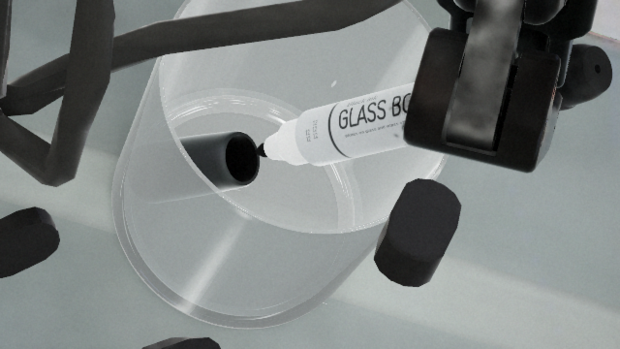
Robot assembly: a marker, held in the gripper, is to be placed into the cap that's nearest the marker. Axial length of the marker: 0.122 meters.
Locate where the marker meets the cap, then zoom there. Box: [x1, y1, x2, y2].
[220, 70, 390, 240]
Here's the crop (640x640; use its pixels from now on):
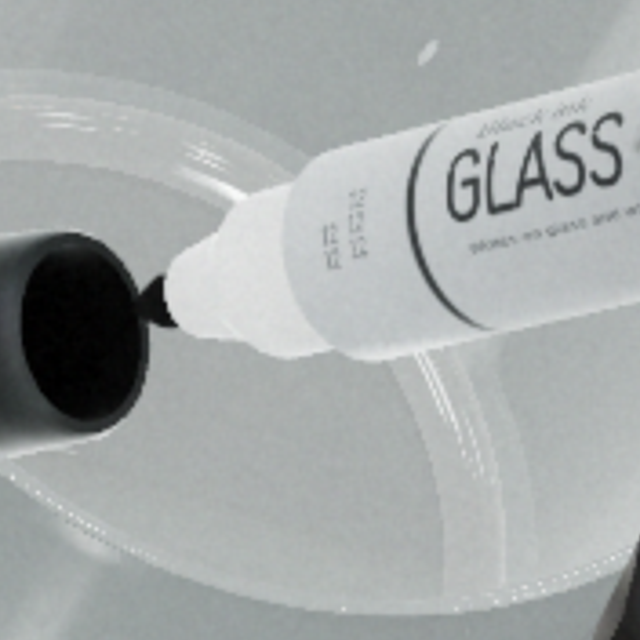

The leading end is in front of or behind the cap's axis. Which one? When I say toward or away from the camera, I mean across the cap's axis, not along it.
In front

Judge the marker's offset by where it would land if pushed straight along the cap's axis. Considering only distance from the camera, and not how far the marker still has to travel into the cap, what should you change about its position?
Move it farther from the camera

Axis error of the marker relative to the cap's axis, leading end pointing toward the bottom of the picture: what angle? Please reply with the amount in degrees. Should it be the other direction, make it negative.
3

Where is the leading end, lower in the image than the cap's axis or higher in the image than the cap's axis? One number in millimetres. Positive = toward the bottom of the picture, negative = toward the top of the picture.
-1

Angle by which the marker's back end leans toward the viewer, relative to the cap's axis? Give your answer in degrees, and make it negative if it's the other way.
5

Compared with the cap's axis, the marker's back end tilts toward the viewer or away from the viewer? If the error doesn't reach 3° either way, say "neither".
Toward
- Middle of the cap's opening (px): [81, 333]
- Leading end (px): [138, 308]
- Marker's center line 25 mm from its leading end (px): [368, 252]
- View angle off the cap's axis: 48°
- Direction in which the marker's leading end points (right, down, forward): [-0.68, 0.15, 0.71]
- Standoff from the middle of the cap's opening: 7 mm
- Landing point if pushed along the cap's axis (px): [68, 320]
